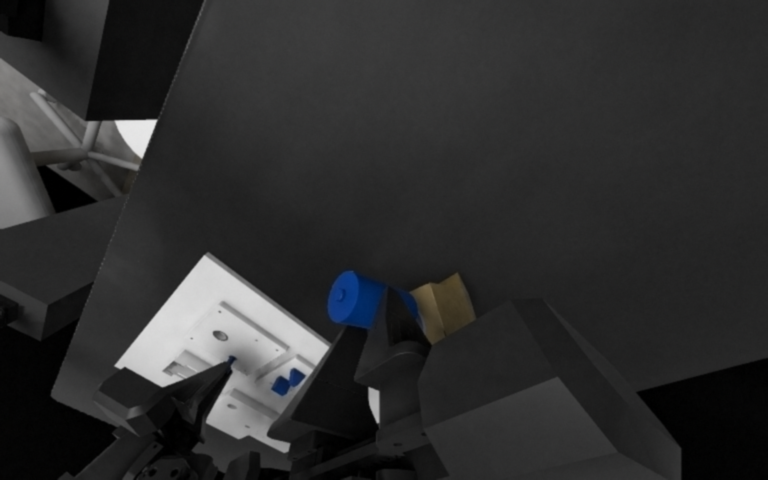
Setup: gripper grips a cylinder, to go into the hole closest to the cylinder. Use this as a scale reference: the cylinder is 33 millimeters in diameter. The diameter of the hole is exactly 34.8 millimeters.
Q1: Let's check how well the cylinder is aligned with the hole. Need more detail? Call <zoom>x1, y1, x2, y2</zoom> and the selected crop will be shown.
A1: <zoom>270, 240, 440, 410</zoom>
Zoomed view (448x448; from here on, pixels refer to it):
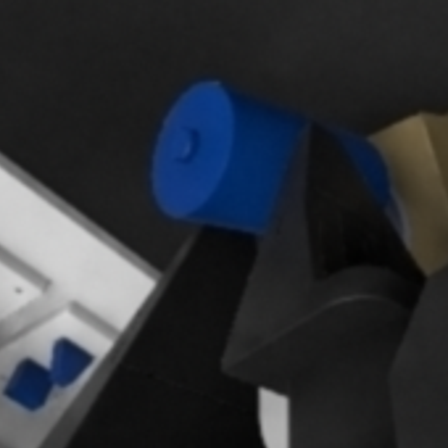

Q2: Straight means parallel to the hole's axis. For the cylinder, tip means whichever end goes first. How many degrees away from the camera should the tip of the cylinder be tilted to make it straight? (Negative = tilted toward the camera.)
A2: 2°

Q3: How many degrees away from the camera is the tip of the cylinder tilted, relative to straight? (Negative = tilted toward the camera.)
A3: -2°
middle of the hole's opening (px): [357, 232]
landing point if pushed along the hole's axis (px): [364, 190]

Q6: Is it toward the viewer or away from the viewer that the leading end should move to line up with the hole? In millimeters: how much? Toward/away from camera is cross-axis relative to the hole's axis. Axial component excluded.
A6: away, 3.4 mm

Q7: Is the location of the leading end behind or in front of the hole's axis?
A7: in front

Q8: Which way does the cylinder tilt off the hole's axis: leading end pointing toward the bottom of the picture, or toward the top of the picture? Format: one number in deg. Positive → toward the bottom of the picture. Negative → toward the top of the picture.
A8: 10

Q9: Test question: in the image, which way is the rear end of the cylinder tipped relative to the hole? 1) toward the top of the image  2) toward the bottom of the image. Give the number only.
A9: 1
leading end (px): [347, 190]
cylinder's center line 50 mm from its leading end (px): [216, 153]
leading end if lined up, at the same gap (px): [340, 233]
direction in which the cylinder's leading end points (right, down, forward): [0.71, 0.38, 0.60]
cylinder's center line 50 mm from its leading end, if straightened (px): [216, 188]
